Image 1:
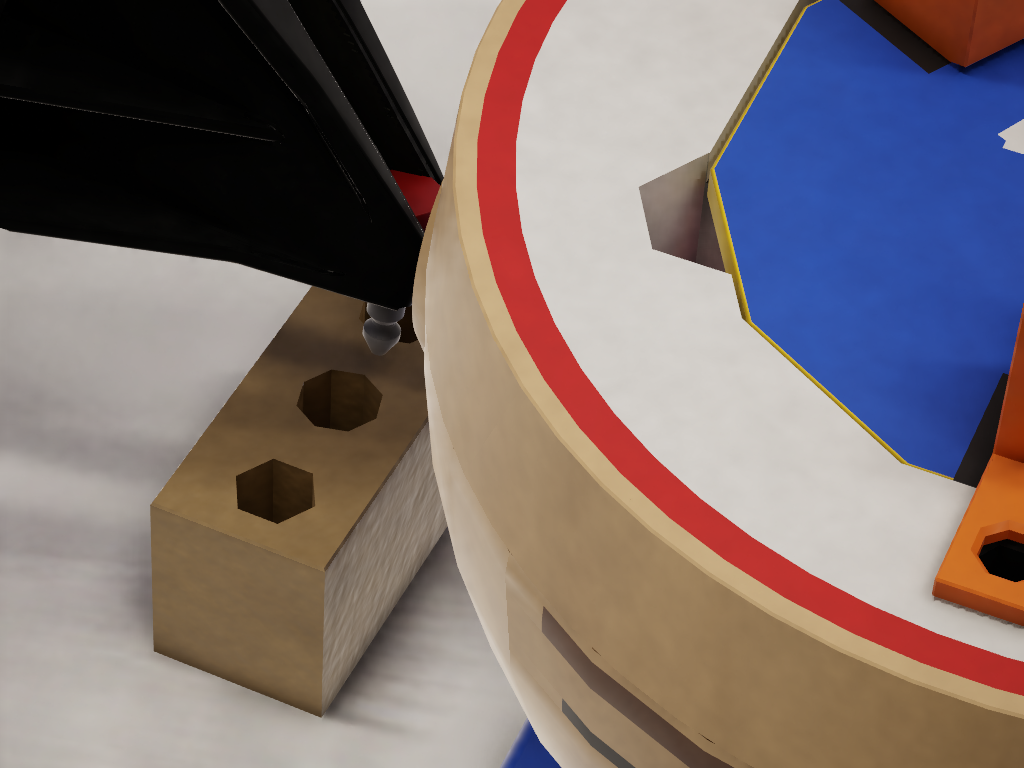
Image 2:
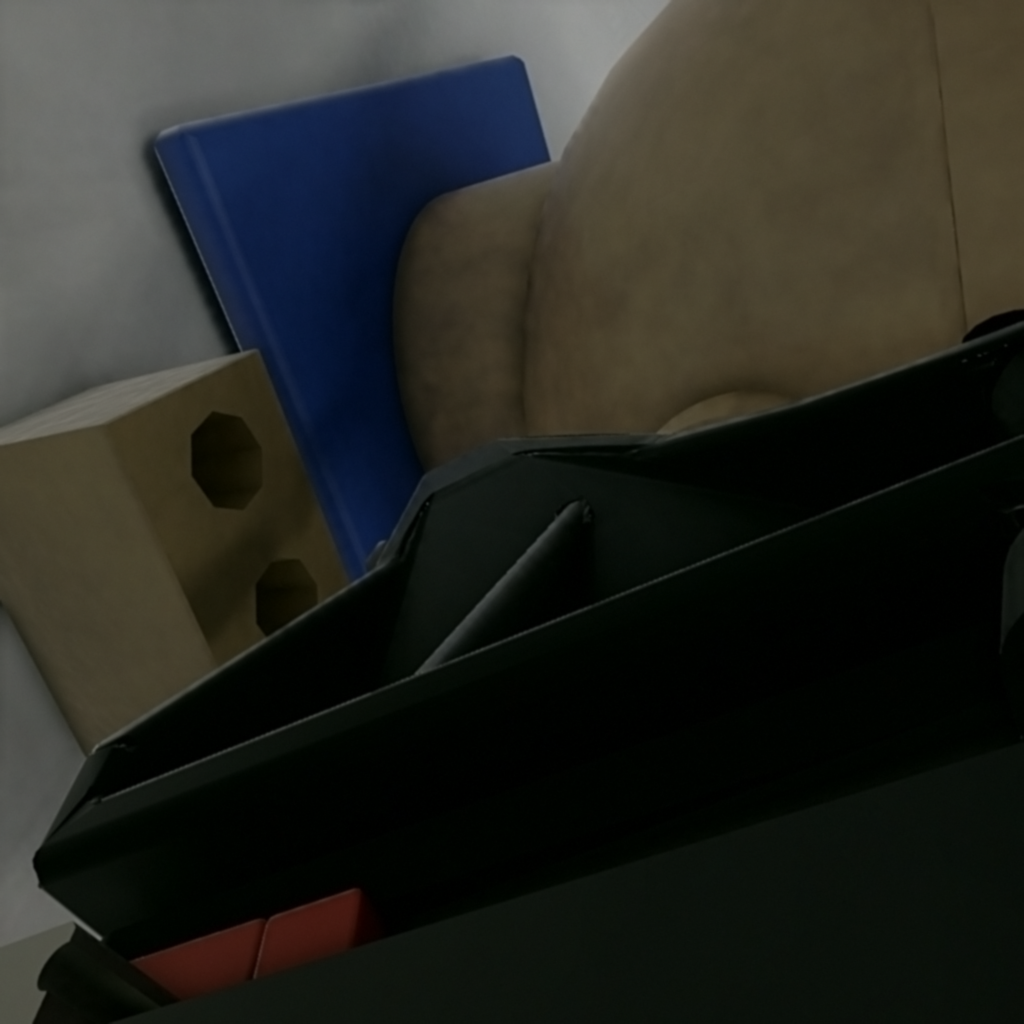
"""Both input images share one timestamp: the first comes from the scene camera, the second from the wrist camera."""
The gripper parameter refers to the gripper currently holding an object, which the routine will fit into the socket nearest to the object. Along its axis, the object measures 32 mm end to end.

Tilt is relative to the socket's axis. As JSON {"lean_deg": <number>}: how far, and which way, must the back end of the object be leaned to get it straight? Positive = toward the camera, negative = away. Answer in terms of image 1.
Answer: {"lean_deg": 8}

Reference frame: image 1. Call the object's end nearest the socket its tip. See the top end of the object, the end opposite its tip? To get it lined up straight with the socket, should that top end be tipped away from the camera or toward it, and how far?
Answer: Toward the camera, 8 degrees.

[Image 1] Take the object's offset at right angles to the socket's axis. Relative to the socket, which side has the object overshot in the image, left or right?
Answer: Right

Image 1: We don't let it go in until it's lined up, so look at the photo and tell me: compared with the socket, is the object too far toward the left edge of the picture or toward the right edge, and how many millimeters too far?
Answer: Toward the right edge, 5.9 mm

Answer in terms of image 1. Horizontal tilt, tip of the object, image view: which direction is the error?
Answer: Left

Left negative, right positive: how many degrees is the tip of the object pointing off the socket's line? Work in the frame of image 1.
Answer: -7°

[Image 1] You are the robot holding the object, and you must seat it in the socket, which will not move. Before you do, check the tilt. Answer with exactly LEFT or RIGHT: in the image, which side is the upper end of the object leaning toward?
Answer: RIGHT

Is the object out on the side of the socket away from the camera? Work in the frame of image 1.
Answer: No

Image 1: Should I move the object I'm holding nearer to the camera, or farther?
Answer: I should move it farther.

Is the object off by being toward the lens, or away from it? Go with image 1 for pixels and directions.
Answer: Toward the lens, 0.6 mm.
